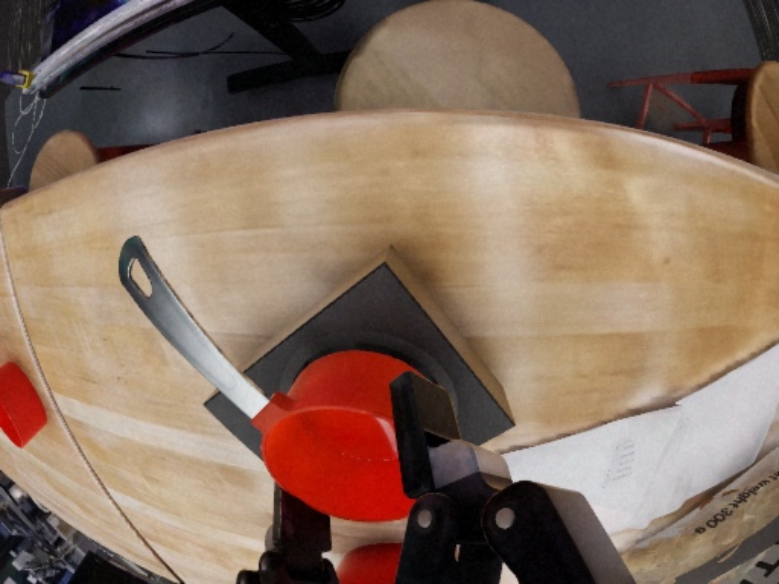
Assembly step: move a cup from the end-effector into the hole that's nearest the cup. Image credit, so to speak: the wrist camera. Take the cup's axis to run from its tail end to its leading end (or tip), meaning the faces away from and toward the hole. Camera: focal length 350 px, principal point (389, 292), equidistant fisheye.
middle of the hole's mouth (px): (366, 411)
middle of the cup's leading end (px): (366, 411)
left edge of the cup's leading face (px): (294, 393)
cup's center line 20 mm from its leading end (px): (356, 448)
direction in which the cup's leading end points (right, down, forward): [0.11, -0.37, 0.92]
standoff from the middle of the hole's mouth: 5.3 mm
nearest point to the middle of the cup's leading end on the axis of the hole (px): (364, 419)
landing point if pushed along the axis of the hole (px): (367, 403)
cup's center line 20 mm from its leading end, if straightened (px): (358, 446)

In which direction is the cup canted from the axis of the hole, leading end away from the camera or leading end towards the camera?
towards

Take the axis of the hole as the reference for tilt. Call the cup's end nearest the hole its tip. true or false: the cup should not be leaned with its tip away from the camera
false

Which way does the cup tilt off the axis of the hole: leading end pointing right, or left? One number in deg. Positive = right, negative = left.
1

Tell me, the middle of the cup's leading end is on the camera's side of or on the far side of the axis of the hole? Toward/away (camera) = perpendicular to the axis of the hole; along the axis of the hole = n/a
camera's side

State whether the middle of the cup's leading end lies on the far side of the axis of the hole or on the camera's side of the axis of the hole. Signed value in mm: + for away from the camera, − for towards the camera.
-4.3
